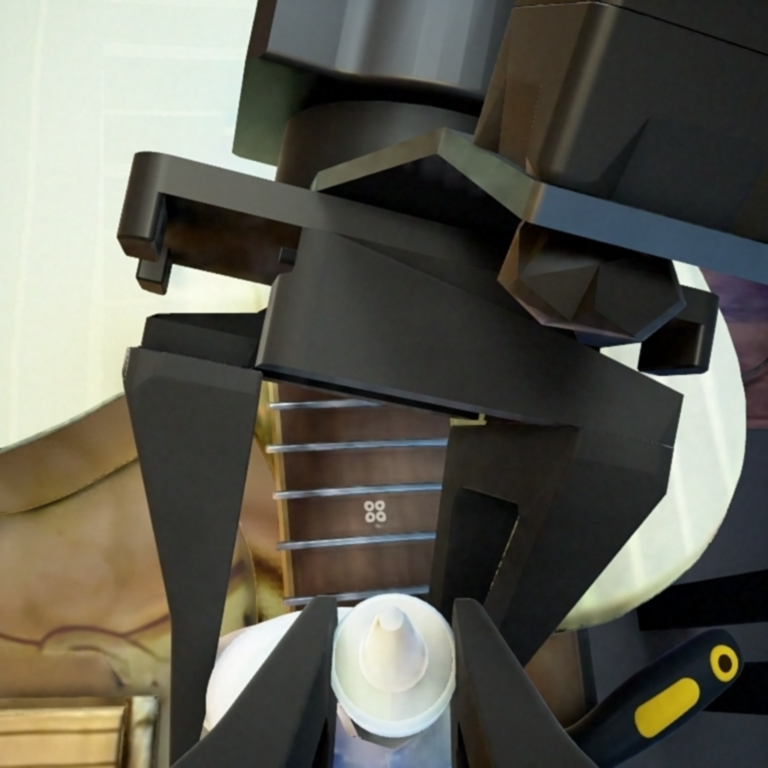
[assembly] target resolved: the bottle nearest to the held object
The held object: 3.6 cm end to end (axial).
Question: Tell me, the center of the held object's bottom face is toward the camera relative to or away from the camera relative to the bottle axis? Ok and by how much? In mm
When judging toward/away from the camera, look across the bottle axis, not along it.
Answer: 1 mm toward
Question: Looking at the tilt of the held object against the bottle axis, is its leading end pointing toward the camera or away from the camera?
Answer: Away
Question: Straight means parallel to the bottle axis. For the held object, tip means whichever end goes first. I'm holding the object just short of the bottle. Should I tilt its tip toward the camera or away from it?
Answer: Toward the camera.
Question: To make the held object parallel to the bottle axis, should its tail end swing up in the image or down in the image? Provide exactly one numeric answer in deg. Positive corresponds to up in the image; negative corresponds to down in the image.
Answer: -7
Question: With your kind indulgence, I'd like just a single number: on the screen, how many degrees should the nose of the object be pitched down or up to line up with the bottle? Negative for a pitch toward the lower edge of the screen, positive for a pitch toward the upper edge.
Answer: +7°
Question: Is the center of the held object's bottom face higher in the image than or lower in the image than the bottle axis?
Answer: Higher
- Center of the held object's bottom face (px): (394, 671)
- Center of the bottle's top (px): (389, 699)
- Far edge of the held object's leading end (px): (455, 671)
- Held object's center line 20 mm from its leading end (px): (392, 645)
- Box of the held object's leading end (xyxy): [333, 609, 455, 737]
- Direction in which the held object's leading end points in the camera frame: [0.02, 0.45, 0.89]
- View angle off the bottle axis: 16°
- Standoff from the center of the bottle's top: 4 mm
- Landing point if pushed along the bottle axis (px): (386, 671)
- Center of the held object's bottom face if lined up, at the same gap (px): (396, 700)
